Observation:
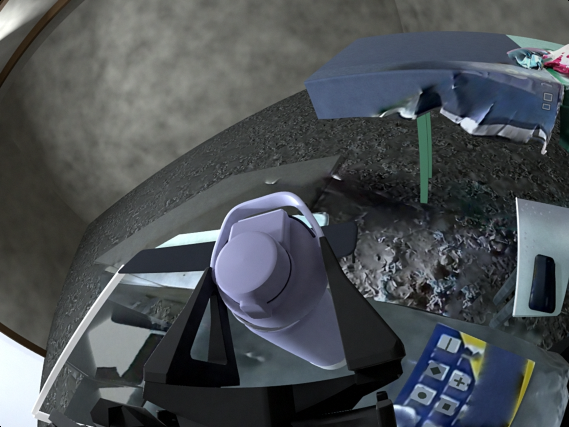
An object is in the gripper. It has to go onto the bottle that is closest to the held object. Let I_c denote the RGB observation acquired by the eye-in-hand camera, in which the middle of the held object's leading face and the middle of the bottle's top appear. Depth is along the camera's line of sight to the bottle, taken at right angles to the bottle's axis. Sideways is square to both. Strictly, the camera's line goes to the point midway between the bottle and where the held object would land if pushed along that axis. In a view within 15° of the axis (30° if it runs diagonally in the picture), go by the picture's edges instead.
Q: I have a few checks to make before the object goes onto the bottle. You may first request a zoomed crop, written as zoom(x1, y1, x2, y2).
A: zoom(160, 190, 380, 410)
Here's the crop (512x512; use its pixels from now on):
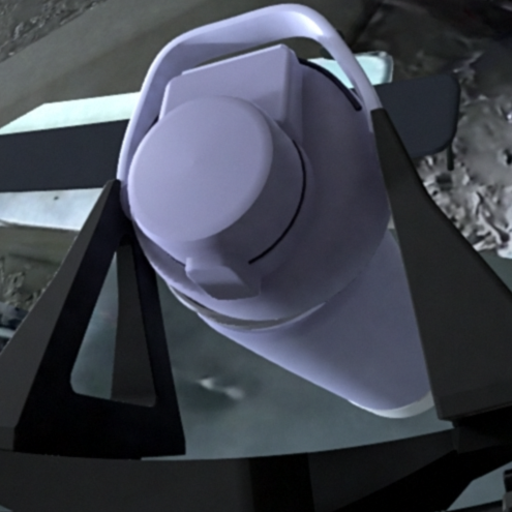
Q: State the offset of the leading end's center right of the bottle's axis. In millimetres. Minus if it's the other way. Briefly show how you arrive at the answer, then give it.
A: Leading end at (271, 199), bottle at (247, 216)
Gap along the axis ≈ 6.0 mm
Pushed straight on, it lands at (280, 209)
Its miss has a component of 28.8 px right
Scale that way ≈ 3.41 px/mm
Offset = 28.8 / 3.41 = 8.4 mm
=> 8.4
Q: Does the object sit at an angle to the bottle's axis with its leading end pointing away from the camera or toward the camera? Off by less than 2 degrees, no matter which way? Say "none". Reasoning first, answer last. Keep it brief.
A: If it were straight, the object would be seen about 38° from end-on
It's seen about 33° from end-on
Its rear end leans 38 - 33 = 5° toward the camera, so its leading end points away from the camera
=> away
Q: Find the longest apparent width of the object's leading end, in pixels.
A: 245
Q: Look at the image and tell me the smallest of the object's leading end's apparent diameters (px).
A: 207
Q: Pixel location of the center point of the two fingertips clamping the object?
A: (244, 158)
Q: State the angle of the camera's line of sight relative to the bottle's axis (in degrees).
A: 38
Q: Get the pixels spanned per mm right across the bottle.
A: 3.4
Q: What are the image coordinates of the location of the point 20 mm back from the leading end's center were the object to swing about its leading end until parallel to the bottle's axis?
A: (240, 162)
